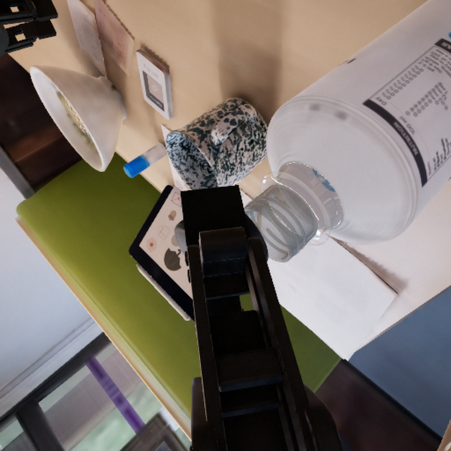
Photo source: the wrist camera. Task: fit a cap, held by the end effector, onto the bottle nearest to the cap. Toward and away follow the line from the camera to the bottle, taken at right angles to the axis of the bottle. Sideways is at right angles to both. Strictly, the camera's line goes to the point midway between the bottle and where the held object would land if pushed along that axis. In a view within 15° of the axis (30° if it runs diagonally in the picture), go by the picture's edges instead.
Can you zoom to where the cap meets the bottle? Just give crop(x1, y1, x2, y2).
crop(190, 150, 340, 300)
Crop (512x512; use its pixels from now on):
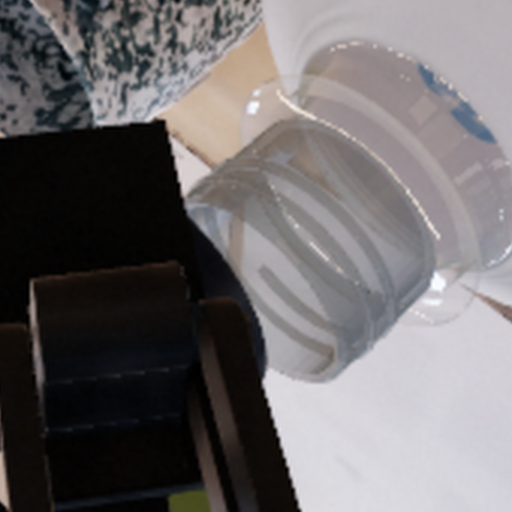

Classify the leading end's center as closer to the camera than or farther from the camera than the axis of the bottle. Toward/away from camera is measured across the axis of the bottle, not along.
farther

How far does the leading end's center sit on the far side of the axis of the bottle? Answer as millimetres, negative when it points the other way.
2.8
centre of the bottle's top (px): (250, 294)
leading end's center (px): (161, 276)
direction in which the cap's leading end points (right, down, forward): [0.72, -0.59, 0.37]
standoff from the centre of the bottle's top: 5.1 mm
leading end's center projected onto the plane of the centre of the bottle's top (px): (194, 248)
